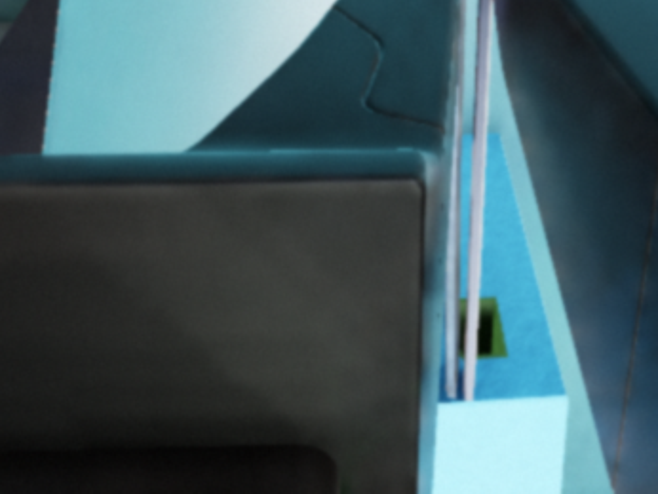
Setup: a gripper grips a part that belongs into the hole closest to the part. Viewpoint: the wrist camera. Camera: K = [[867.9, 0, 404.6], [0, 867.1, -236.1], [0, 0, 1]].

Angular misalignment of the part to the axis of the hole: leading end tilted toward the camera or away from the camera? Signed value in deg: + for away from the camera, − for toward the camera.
4
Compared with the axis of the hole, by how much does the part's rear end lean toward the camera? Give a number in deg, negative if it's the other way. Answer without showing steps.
4
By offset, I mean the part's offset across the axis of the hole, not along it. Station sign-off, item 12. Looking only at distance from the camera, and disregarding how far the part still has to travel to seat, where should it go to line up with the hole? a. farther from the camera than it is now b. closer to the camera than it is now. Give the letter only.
a
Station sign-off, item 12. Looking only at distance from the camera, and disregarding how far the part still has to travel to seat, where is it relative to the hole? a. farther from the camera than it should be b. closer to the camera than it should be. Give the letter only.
b
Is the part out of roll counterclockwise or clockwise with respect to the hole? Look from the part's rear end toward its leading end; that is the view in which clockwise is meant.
clockwise
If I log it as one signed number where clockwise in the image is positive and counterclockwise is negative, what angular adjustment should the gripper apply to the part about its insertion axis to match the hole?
-13°
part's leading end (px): [460, 382]
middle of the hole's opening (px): [477, 327]
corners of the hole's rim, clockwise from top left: [452, 302], [494, 300], [504, 353], [459, 355]
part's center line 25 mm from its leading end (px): [465, 257]
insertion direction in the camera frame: [-0.01, 0.96, 0.27]
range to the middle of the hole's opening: 16.7 cm
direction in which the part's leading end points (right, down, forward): [-0.01, 0.94, 0.33]
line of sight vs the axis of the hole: 42 degrees
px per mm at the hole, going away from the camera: 5.5
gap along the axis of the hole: 0.0004 m
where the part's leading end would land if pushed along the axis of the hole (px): [460, 384]
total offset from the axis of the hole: 0.0102 m
